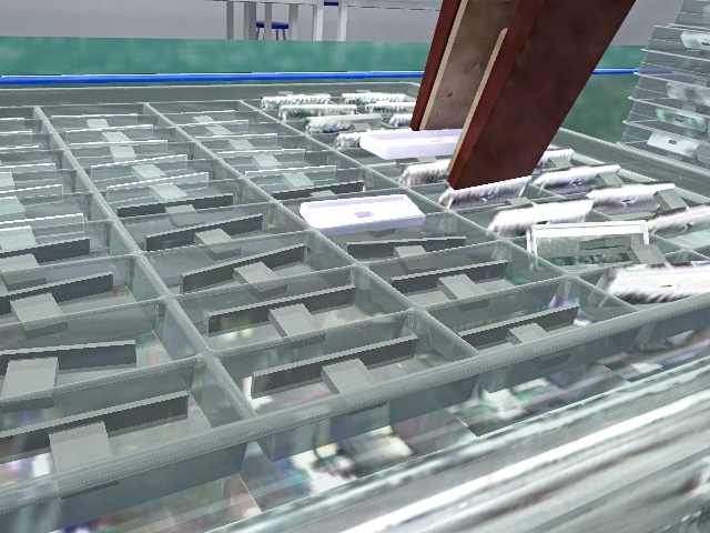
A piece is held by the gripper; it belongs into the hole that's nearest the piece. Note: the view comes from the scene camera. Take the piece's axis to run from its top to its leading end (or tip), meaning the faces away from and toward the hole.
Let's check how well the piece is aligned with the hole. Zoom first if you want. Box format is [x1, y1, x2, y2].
[230, 0, 590, 360]
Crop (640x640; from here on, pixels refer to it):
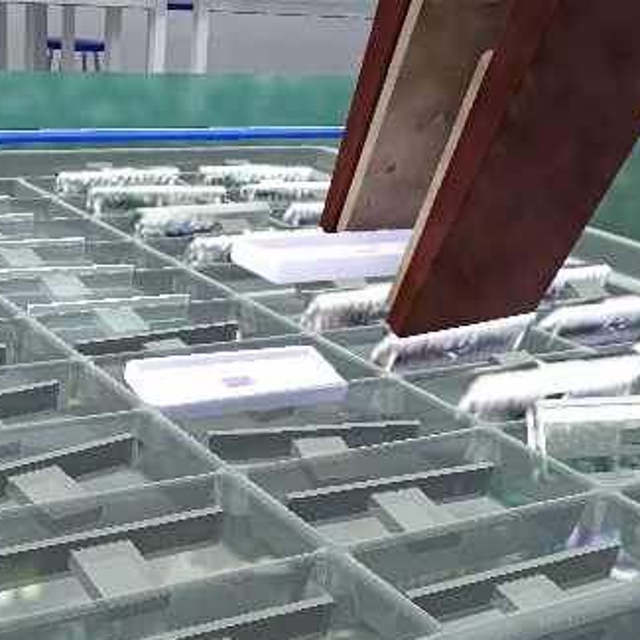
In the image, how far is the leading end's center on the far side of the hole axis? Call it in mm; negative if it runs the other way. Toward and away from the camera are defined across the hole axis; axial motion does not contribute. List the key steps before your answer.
Leading end at (362, 265), hole at (320, 417)
Gap along the axis ≈ 22.1 mm
Pushed straight in, it lands at (344, 414)
Its miss has a component of 5.6 px further from the camera
Scale that way ≈ 2.46 px/mm
Offset = 5.6 / 2.46 = 2.3 mm
So: 2.3
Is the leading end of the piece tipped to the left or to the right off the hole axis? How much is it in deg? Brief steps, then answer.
Leading end at (362, 265)
10 mm back along its center line: (372, 192)
If it were straight, that would be at (371, 192)
The difference has a component of 0.1 px to the right
At about 7.48 px/mm, that's 0.1 / 7.48 = 0.0 mm
Its top leans asin(0.0 / 10) = 0° that way
So: 0°
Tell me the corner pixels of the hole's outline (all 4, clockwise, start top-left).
(159, 409), (388, 378), (478, 425), (235, 466)
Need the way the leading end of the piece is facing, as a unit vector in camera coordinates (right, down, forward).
[-0.08, 0.91, 0.40]
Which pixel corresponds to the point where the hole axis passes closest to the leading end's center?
(337, 266)
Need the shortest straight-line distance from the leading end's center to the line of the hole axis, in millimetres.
4.1
